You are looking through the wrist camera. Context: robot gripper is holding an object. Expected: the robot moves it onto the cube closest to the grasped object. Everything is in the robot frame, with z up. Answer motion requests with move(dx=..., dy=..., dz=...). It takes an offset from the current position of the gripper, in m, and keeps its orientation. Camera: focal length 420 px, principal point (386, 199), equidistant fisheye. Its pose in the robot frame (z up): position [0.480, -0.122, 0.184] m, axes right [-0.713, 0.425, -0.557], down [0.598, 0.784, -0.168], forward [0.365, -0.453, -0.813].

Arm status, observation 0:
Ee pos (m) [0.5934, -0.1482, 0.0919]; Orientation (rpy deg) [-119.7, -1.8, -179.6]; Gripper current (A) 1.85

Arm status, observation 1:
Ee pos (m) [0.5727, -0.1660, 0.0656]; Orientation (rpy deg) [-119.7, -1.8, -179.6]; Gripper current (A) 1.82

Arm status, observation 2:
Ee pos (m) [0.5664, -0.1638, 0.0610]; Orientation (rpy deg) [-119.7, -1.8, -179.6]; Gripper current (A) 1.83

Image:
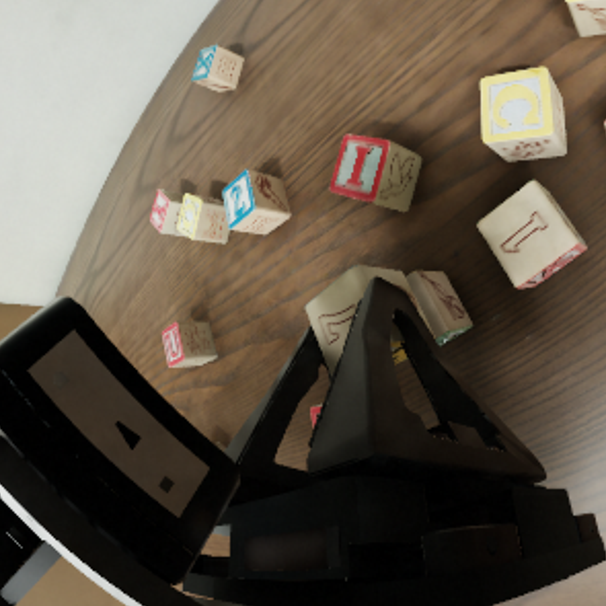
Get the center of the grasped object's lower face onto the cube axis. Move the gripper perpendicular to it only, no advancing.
move(dx=0.0013, dy=-0.0022, dz=0.0000)
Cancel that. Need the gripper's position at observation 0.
[0.5934, -0.1482, 0.0919]
